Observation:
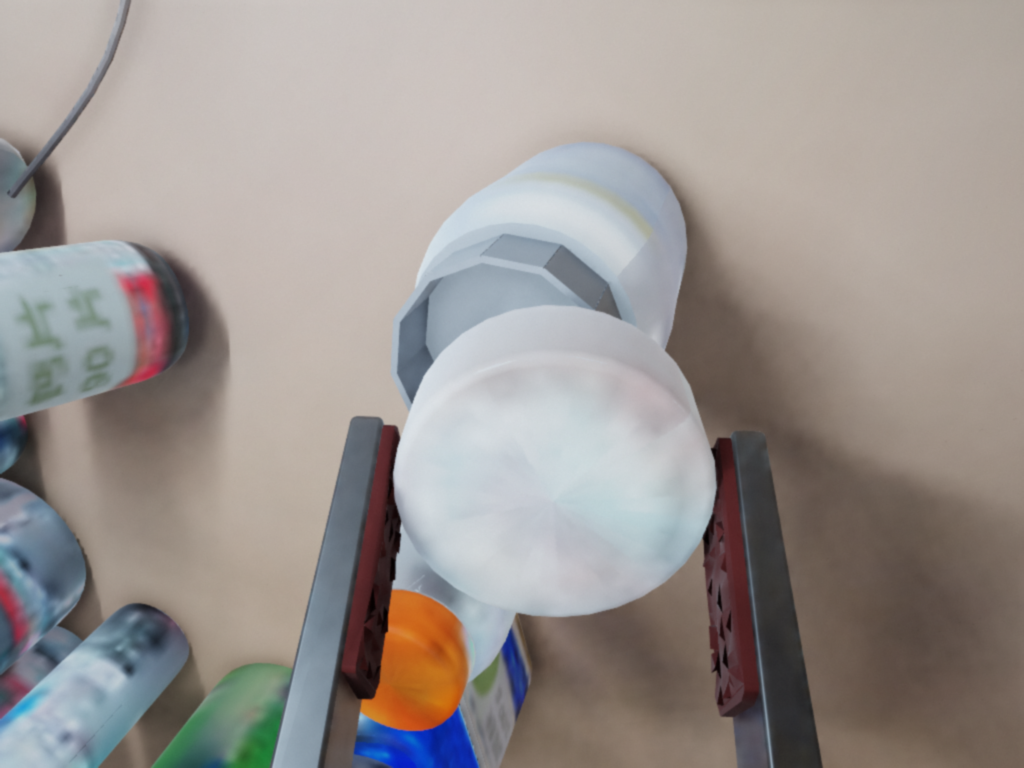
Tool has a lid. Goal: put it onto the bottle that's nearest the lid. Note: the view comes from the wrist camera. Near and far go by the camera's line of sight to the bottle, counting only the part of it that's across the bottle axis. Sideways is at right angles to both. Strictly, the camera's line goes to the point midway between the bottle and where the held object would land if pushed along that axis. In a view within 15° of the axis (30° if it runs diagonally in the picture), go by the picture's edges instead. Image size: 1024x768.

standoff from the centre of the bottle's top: 1.01 cm
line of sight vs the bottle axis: 29°

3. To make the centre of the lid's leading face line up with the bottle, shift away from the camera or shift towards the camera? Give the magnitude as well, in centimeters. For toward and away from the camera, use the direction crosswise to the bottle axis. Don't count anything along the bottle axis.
towards, 0.02 cm

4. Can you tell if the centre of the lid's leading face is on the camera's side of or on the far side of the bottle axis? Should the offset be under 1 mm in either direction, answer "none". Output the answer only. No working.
none
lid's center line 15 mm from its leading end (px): [553, 483]
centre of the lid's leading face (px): [553, 434]
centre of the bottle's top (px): [498, 371]
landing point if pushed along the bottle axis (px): [564, 410]

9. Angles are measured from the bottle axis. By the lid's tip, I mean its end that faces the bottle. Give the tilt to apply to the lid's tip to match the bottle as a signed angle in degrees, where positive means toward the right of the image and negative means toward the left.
+12°
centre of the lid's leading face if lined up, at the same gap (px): [482, 393]
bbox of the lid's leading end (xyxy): [412, 303, 696, 545]

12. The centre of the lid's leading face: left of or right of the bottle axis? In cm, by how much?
right, 1.48 cm

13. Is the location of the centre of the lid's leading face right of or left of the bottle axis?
right
